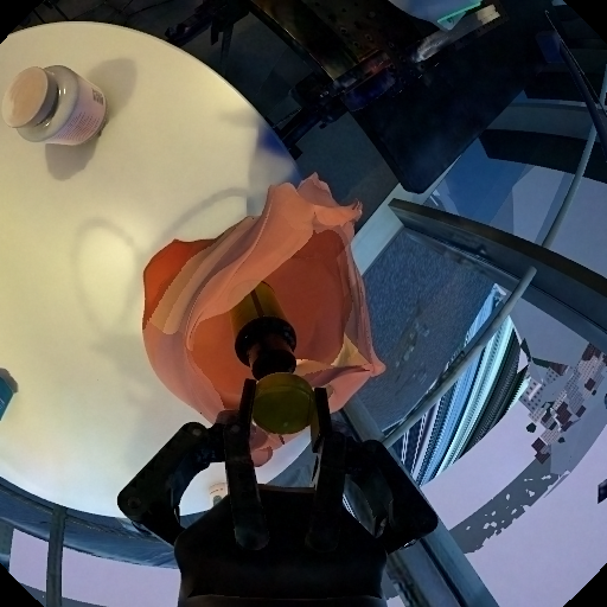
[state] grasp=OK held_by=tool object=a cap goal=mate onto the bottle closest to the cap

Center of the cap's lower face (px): (283, 396)
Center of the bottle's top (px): (274, 367)
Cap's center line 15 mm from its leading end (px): (283, 412)
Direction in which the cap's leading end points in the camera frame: [-0.06, -0.36, 0.93]
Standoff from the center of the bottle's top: 24.8 mm
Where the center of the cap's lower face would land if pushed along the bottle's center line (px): (274, 372)
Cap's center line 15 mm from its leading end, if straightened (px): (289, 413)
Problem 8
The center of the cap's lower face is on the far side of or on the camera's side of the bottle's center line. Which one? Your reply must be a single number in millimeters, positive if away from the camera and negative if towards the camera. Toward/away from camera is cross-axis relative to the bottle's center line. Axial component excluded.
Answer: 4.3
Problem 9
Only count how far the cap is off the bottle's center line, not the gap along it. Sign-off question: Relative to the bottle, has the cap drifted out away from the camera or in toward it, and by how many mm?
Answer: Out away from the camera, 4.3 mm
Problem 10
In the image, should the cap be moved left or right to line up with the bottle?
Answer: Right
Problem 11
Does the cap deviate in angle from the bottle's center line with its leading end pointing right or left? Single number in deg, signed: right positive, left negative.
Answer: 13
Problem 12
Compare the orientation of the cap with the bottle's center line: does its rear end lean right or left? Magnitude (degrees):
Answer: Left, 13°
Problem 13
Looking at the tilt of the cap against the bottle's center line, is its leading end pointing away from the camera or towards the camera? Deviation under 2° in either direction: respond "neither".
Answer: Away
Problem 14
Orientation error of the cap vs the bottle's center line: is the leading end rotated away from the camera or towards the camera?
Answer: Away
